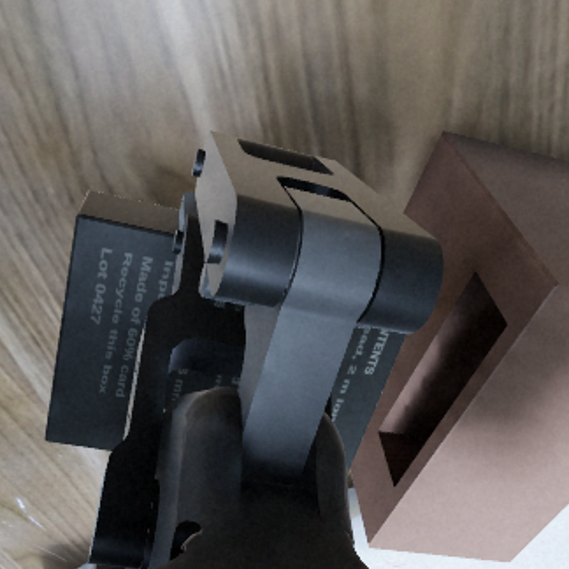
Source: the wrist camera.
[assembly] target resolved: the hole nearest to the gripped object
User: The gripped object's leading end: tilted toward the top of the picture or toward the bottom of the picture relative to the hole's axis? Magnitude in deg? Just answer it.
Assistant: 1° down
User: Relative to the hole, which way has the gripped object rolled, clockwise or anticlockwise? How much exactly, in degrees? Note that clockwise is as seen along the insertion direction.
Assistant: 12° anticlockwise
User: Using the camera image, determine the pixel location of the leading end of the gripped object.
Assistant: [370, 375]
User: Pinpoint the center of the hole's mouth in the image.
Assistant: [432, 386]
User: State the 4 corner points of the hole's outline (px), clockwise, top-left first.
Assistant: [475, 270], [507, 324], [394, 488], [377, 431]
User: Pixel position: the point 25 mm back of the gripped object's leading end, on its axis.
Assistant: [292, 361]
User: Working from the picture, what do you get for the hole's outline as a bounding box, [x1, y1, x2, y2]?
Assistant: [377, 270, 507, 488]
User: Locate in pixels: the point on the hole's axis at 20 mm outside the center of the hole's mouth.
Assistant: [371, 376]
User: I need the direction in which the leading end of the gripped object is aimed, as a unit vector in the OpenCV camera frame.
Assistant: [0.97, 0.18, 0.16]
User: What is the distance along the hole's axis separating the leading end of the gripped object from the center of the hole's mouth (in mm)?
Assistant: 19.4
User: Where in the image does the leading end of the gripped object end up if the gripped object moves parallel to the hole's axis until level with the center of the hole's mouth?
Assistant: [429, 384]
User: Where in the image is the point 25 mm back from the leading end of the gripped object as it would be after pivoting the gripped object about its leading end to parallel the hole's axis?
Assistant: [292, 363]
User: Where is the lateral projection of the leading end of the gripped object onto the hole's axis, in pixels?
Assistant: [373, 377]
